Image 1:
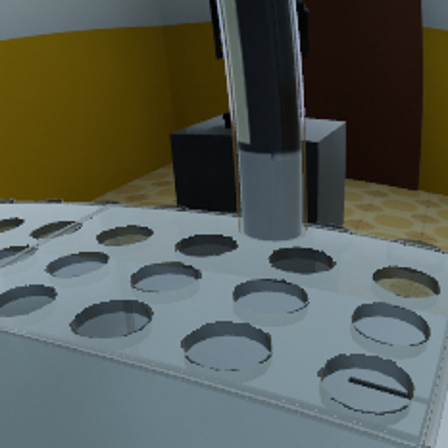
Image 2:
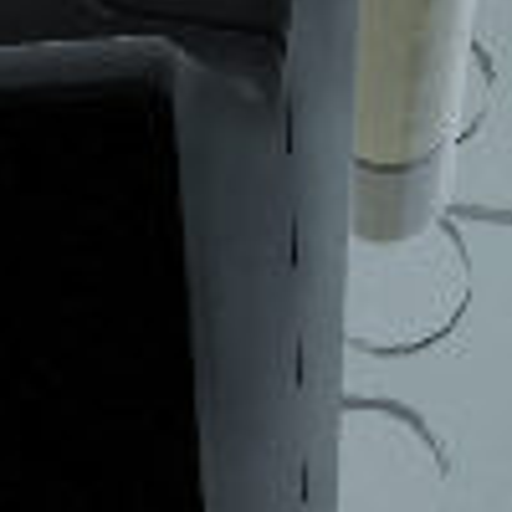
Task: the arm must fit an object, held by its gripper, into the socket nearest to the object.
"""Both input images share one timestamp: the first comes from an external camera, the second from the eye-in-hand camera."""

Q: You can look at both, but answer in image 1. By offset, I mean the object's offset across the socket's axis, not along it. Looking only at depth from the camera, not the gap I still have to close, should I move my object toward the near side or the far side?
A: Toward the far side.
